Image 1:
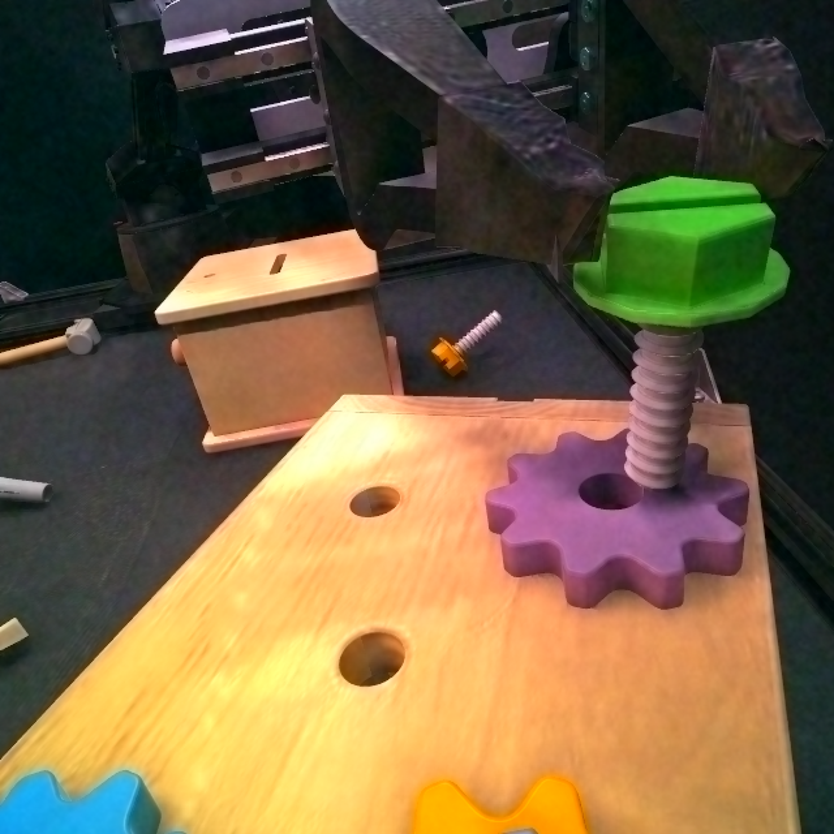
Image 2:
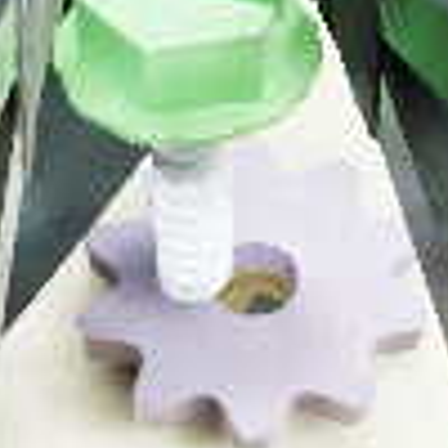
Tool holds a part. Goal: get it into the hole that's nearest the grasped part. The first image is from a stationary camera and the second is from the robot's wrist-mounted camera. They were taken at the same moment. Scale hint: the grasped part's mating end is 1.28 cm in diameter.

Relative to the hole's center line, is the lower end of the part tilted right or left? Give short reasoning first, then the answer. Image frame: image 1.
Lower end at [650, 475]
50 mm back along its center line: [674, 258]
If it were straight, that would be at [652, 244]
The difference has a component of 20.2 px right
At about 6.16 px/mm, that's 20.2 / 6.16 = 3.3 mm
Its upper end leans asin(3.3 / 50) = 4° that way, so its lower end points left
So: Left
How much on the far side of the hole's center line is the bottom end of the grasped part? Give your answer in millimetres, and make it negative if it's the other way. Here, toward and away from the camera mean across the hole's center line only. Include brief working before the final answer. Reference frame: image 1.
Image 1: lower end at [650, 475], hole at [610, 490]
Image 2: lower end at [194, 275], hole at [254, 277]
Let g be the gap along the axis, d the offset away from image 1's camera, and s the offset to the right in image 1
s ≈ 8.1 mm
In image 1 it looks 3.3 mm out along the axis: 0.81 g + 0.59 d - 0.02 s = 3.3
In image 2 it looks 0.1 mm out along the axis: 0.46 g - 0.82 d + 0.33 s = 0.1
Solving: g = 1.4 mm, d = 3.9 mm
So: 3.9
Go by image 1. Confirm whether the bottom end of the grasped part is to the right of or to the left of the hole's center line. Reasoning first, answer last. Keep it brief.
Lower end at [650, 475], hole at [610, 490]
Gap along the axis ≈ 1.4 mm
Pushed straight in, it lands at [650, 480]
Its miss has a component of 39.8 px right
Scale that way ≈ 4.89 px/mm
Offset = 39.8 / 4.89 = 8.1 mm
So: Right
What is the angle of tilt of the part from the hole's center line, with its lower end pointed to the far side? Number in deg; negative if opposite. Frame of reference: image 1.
8
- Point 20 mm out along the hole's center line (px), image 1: [608, 409]
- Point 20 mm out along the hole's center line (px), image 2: [257, 213]
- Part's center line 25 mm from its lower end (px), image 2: [191, 170]
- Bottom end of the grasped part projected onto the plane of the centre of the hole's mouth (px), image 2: [194, 279]
